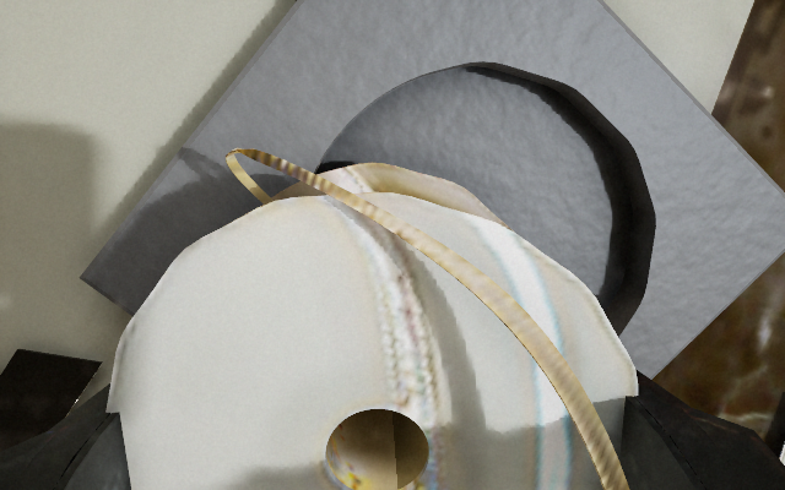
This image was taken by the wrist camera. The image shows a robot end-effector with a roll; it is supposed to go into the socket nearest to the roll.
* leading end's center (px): (377, 336)
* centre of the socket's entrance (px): (478, 251)
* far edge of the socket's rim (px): (525, 405)
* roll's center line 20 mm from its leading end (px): (378, 378)
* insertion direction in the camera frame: [-0.05, -0.23, 0.97]
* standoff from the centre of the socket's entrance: 3.4 mm
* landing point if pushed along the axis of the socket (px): (376, 330)
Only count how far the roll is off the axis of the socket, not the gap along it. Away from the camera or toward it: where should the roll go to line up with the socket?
Toward it
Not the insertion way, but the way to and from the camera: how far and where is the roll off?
10.0 mm too far from the camera
